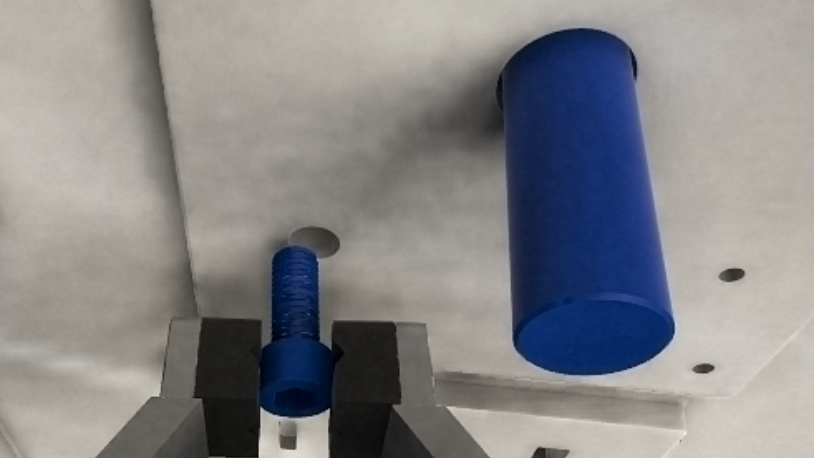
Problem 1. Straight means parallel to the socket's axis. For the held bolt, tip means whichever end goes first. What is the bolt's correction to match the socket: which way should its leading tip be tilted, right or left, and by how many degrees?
Right, 6 degrees

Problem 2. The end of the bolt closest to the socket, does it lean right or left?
It leans left.

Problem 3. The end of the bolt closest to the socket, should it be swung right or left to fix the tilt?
It should be swung right.

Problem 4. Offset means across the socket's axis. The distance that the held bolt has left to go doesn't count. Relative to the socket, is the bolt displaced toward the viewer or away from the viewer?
Away from the viewer

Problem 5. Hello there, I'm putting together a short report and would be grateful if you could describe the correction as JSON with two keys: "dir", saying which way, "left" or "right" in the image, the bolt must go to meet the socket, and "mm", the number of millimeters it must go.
{"dir": "right", "mm": 2.9}

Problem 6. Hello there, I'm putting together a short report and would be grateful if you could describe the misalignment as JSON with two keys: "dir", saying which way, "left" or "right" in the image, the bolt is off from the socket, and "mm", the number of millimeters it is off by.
{"dir": "left", "mm": 2.9}

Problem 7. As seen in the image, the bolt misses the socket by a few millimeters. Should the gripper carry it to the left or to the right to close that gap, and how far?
To the right, 2.9 mm
